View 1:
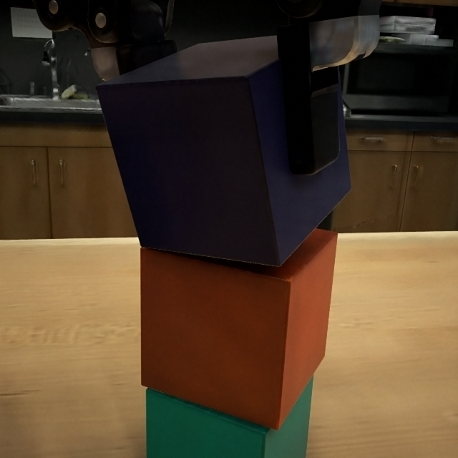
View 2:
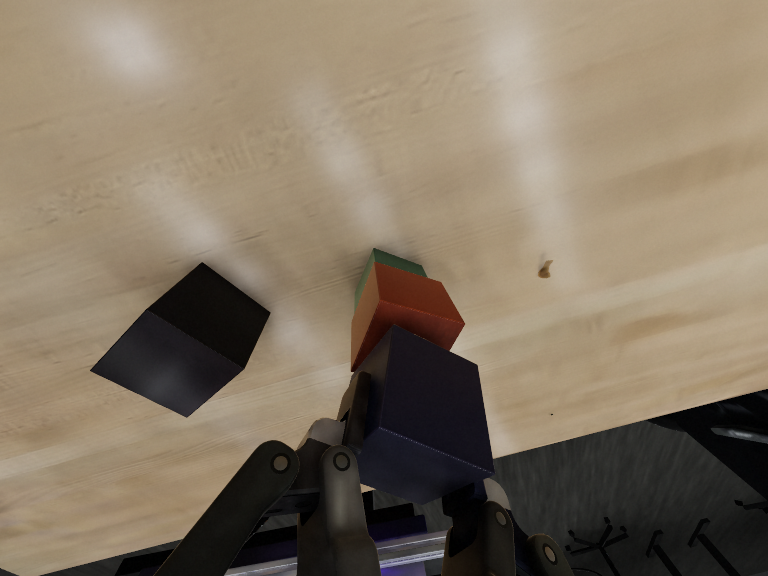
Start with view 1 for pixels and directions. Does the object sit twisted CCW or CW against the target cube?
It sits twisted 7.6° CW.

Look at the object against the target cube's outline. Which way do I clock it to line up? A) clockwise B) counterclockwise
B

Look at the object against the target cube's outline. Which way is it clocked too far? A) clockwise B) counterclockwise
A

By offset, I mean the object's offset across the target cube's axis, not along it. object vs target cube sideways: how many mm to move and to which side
0.8 mm, left

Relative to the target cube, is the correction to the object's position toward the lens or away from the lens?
Away from the lens

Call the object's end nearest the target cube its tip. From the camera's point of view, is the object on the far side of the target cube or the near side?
The near side

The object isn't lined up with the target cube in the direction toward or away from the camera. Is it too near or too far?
Too near

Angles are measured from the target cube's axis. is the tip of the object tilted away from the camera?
yes

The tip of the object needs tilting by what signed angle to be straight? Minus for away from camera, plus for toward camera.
+8.1°

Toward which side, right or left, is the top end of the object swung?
left

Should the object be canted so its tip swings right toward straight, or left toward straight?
Left

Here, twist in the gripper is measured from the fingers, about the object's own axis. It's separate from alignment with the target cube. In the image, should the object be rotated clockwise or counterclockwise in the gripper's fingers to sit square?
counterclockwise

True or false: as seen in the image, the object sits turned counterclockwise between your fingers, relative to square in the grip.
False

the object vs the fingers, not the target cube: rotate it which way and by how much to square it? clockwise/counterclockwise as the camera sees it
counterclockwise, 1.5°
